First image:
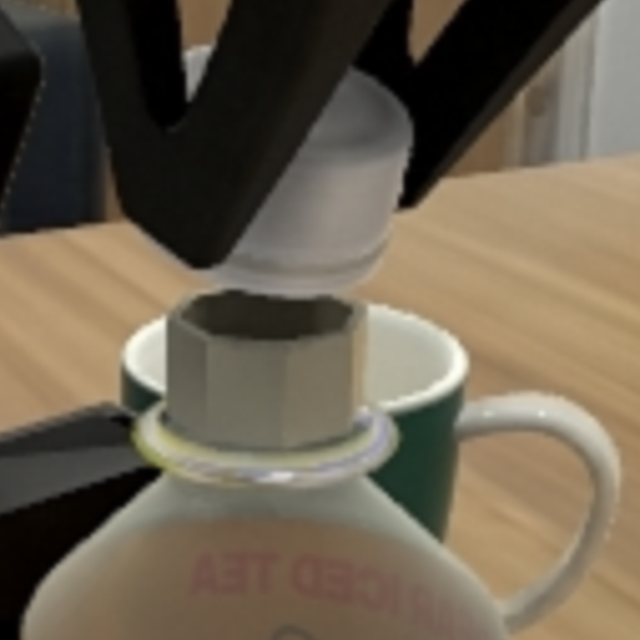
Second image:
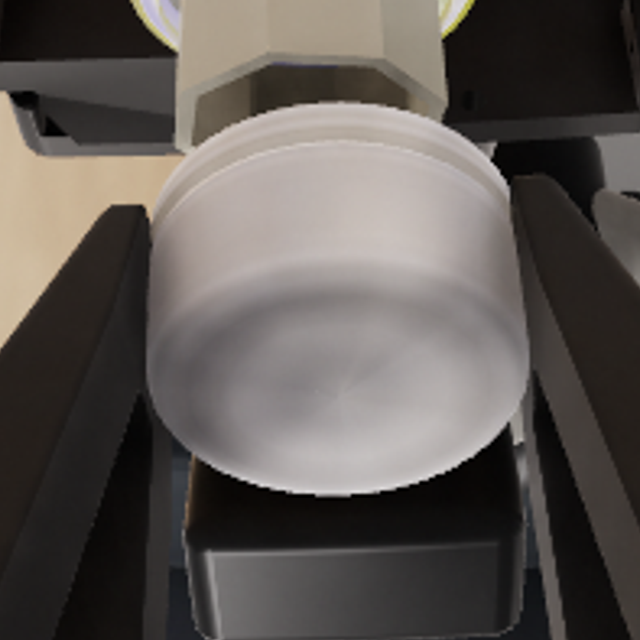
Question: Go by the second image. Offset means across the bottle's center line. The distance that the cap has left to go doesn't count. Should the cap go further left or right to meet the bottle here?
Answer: left

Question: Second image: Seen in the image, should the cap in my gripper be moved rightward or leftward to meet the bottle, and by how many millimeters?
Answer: Leftward, 1.8 mm

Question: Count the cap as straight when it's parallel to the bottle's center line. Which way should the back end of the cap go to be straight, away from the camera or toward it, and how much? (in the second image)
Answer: Away from the camera, 18 degrees.

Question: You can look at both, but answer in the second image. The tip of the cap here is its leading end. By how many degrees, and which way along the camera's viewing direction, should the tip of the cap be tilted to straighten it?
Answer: 18° toward the camera

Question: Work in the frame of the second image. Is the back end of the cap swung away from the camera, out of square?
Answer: No
